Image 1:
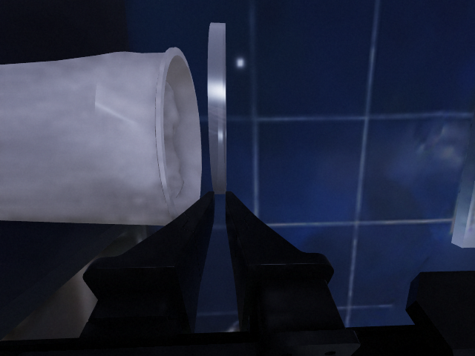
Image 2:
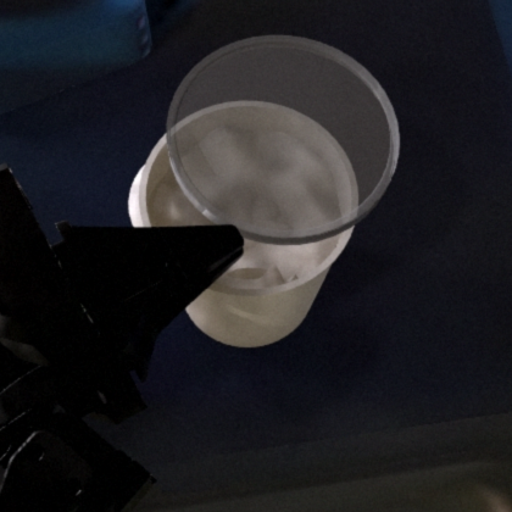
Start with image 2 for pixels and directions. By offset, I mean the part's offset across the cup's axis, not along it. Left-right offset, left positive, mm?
-15.2 mm

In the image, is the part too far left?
No

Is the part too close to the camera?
No.
